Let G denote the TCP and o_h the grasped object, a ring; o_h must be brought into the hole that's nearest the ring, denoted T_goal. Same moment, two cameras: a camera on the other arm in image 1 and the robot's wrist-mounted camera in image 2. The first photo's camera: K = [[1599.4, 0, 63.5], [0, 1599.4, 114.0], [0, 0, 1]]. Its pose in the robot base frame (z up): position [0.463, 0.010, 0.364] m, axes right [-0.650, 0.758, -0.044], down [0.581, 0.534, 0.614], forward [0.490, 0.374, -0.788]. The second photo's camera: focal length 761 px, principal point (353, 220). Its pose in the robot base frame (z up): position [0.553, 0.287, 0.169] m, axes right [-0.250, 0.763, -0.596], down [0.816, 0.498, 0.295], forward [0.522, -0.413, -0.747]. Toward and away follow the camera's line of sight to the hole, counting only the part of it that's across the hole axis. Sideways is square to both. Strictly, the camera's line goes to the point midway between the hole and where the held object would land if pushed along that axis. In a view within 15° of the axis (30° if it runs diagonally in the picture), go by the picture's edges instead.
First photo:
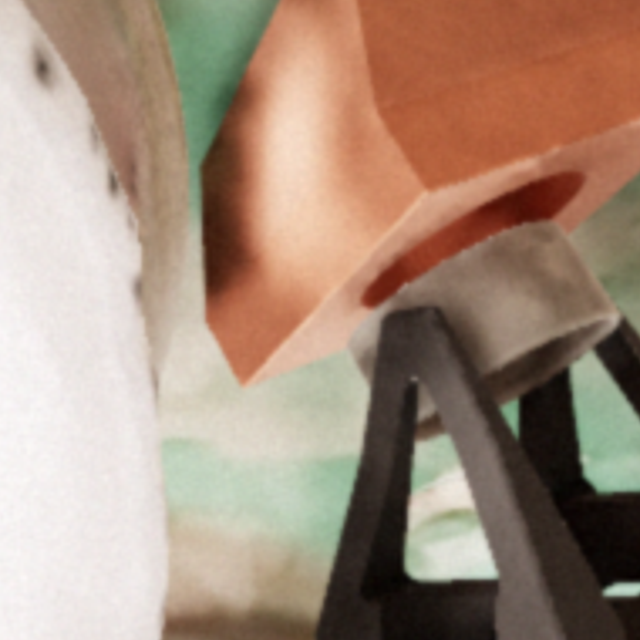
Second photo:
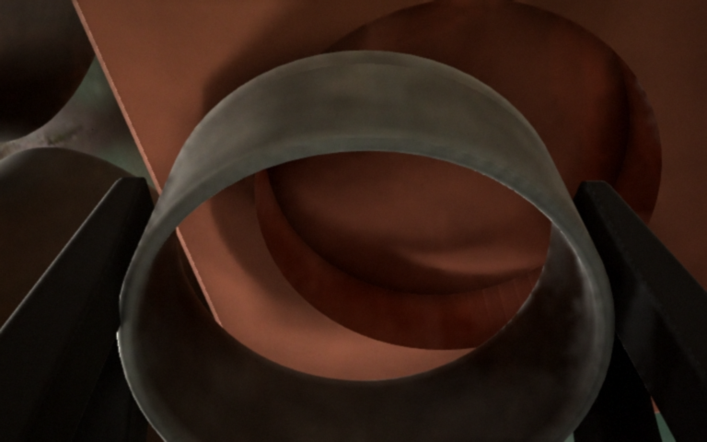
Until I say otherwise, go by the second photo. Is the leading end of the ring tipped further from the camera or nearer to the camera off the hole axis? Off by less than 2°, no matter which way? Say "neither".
neither
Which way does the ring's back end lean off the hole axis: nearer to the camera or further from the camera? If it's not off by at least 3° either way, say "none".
none
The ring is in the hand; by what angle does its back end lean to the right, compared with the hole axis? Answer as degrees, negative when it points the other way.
0
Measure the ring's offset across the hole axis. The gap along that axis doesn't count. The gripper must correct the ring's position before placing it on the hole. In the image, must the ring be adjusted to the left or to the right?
To the right
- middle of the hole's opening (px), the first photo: (472, 242)
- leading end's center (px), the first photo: (451, 287)
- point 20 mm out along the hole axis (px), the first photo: (517, 312)
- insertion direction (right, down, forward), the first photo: [-0.44, -0.81, 0.39]
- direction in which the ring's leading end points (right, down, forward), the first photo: [-0.44, -0.80, 0.40]
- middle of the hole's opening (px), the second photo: (456, 199)
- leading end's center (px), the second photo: (363, 240)
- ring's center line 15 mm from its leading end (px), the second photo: (364, 303)
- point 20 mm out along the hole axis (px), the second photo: (474, 277)
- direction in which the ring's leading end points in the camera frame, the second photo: [0.00, -0.52, 0.85]
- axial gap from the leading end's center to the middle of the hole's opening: 8.8 mm
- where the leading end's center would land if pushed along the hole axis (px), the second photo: (362, 208)
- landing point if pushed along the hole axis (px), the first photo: (432, 255)
